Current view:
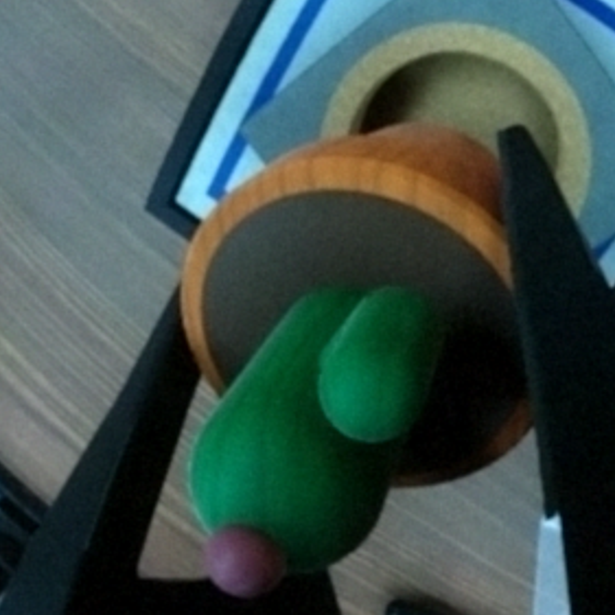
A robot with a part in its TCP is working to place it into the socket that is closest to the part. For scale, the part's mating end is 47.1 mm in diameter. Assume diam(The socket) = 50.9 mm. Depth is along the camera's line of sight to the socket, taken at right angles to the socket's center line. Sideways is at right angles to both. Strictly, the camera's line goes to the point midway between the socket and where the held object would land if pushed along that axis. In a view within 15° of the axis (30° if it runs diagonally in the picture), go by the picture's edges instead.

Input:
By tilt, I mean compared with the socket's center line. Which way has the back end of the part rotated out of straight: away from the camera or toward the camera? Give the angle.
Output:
Away from the camera, 5°

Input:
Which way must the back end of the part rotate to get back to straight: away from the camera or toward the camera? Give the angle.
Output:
Toward the camera, 5°

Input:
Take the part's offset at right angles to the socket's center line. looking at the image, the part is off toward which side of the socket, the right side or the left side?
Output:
the left side

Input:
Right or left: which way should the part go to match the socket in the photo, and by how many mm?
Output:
Right, 1.4 mm

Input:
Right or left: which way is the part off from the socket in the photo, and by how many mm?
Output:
Left, 1.4 mm

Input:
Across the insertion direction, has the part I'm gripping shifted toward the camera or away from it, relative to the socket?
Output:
It has shifted away from the camera.

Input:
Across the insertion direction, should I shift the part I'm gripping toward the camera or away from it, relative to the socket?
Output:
I should shift it toward the camera.

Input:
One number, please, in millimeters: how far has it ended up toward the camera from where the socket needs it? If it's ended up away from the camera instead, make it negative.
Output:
-13.3 mm
